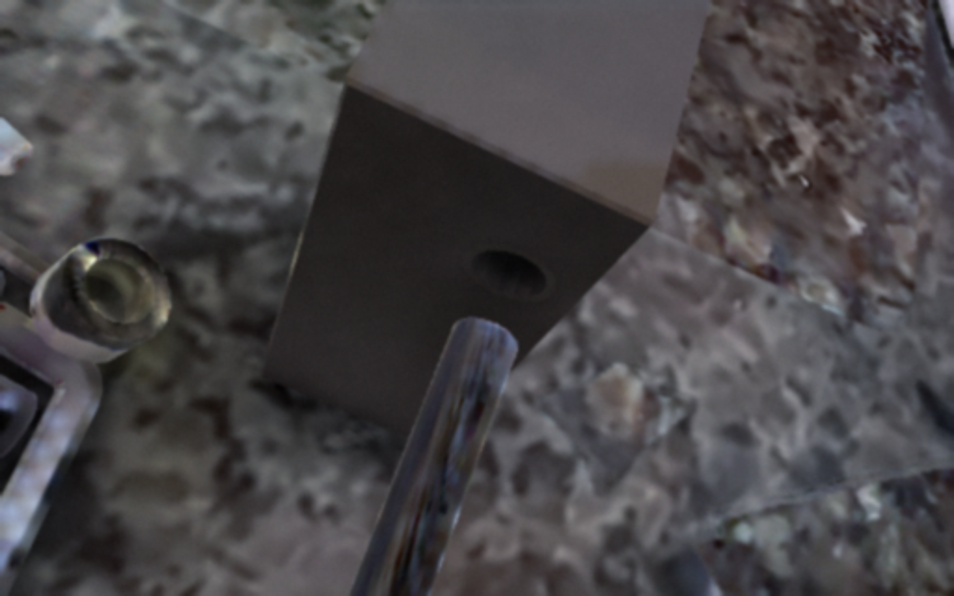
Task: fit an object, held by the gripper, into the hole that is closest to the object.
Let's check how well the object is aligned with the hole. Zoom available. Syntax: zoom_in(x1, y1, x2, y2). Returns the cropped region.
zoom_in(270, 150, 680, 560)
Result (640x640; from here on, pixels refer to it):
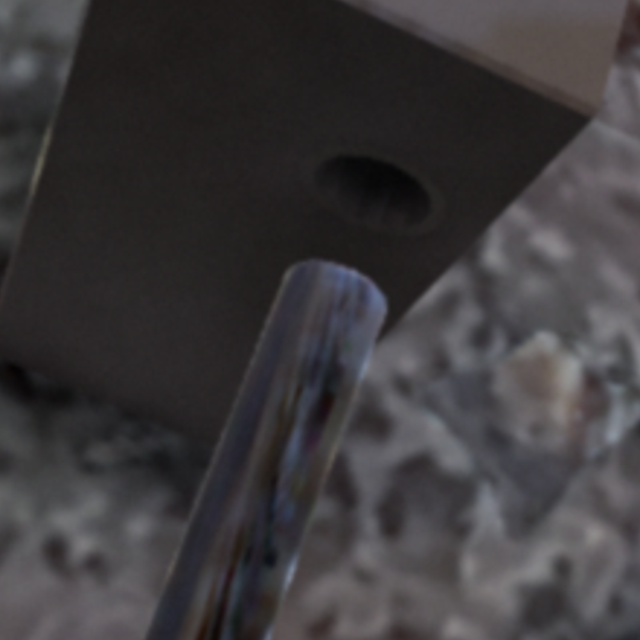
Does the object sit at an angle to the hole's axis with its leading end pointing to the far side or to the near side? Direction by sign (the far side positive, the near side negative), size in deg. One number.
-6.0
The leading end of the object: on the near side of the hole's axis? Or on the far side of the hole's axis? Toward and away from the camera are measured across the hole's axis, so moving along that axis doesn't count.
far side
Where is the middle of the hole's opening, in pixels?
(372, 193)
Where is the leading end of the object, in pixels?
(339, 283)
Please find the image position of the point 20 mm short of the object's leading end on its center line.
(234, 565)
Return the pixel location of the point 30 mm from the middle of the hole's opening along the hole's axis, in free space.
(227, 611)
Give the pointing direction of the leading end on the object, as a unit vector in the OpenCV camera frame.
[0.33, -0.85, 0.41]
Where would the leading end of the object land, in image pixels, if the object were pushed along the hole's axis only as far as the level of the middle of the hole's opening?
(365, 209)
